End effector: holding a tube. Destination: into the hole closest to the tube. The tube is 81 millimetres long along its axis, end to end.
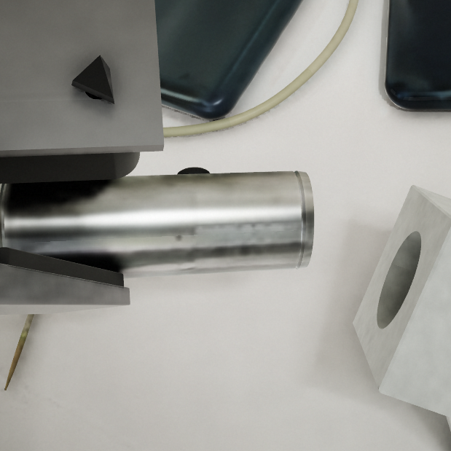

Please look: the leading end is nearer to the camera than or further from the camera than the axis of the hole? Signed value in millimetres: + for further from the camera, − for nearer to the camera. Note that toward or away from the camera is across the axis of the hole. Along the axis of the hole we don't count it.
0.6
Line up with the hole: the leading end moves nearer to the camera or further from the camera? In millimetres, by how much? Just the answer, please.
0.6 mm nearer
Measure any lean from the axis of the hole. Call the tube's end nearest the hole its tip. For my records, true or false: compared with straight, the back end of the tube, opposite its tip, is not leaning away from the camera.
True
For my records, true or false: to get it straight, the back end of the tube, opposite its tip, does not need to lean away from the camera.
False
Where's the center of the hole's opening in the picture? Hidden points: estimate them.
(398, 279)
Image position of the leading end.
(304, 220)
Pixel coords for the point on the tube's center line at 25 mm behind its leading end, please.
(198, 222)
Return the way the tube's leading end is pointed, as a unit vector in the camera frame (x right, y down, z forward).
[0.99, -0.03, 0.14]
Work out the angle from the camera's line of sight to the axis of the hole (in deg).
74
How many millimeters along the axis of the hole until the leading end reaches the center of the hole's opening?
25.8 mm
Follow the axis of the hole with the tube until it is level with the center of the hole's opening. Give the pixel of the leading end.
(405, 257)
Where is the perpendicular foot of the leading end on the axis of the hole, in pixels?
(296, 243)
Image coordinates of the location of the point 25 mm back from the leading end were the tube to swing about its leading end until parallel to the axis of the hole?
(204, 183)
